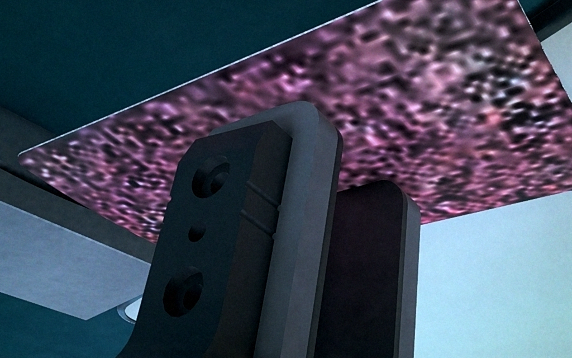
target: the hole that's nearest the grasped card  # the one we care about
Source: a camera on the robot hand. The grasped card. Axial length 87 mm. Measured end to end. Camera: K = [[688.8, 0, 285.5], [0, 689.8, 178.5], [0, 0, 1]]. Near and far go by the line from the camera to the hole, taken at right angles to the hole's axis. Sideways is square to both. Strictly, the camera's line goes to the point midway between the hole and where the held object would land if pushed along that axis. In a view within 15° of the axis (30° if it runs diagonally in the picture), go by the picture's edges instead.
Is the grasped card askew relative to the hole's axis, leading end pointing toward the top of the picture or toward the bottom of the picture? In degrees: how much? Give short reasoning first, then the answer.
Leading end at (127, 225)
50 mm back along its center line: (336, 163)
If it were straight, that would be at (316, 119)
The difference has a component of 47.8 px toward the bottom of the picture
At about 6.0 px/mm, that's 47.8 / 6.0 = 8.0 mm
Its tail end leans asin(8.0 / 50) = 9° that way, so its leading end points toward the top of the picture
So: up, 9°
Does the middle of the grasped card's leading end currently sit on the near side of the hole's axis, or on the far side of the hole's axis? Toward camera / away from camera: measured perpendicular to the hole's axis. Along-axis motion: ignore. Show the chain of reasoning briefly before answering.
Leading end at (127, 225), hole at (51, 188)
Gap along the axis ≈ 35.0 mm
Pushed straight in, it lands at (33, 278)
Its miss has a component of 64.9 px to the near side
Scale that way ≈ 3.42 px/mm
Offset = 64.9 / 3.42 = 19.0 mm
So: near side
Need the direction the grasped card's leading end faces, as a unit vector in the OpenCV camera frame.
[-0.82, 0.24, 0.52]
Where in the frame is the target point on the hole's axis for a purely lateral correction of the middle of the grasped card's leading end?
(139, 129)
